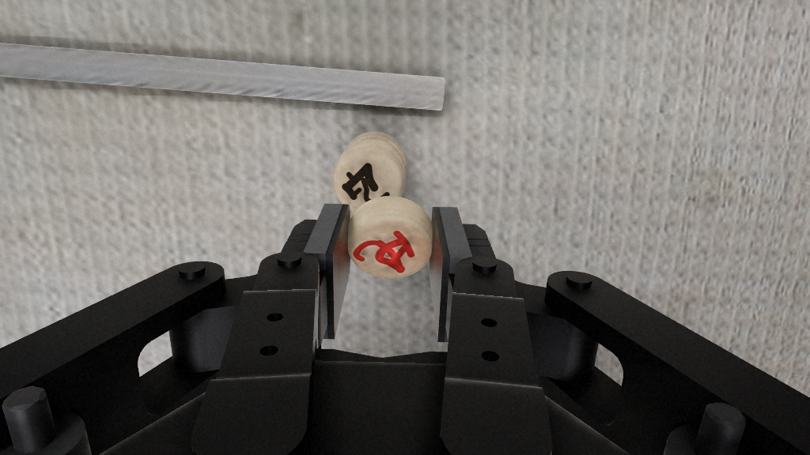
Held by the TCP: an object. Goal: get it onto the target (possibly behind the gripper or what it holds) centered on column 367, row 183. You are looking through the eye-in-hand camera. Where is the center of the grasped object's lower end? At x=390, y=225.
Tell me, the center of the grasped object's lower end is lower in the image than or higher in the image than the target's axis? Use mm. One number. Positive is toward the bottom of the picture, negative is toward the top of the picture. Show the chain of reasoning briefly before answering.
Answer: Leading end at x=390, y=225, target at x=367, y=183
Gap along the axis ≈ 29.0 mm
Pushed straight on, it lands at x=393, y=202
Its miss has a component of 19.7 px toward the bottom of the picture
Scale that way ≈ 2.86 px/mm
Offset = 19.7 / 2.86 = 6.9 mm
Answer: 6.9
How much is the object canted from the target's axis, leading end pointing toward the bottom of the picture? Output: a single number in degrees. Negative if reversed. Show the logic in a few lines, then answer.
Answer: Leading end at x=390, y=225
10 mm back along its center line: x=389, y=248
If it were straight, that would be at x=389, y=235
The difference has a component of 14.3 px toward the bottom of the picture
At about 3.43 px/mm, that's 14.3 / 3.43 = 4.2 mm
Its back end leans asin(4.2 / 10) = 25° that way, so its leading end points toward the top of the picture
Answer: -25
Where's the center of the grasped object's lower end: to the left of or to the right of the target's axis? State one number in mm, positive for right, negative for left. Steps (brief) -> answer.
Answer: Leading end at x=390, y=225, target at x=367, y=183
Gap along the axis ≈ 29.0 mm
Pushed straight on, it lands at x=393, y=202
Its miss has a component of 25.6 px right
Scale that way ≈ 2.92 px/mm
Offset = 25.6 / 2.92 = 8.8 mm
Answer: 8.8
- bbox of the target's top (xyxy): [333, 148, 402, 215]
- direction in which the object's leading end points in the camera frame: [0.01, -0.65, 0.76]
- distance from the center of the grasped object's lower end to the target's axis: 11.1 mm
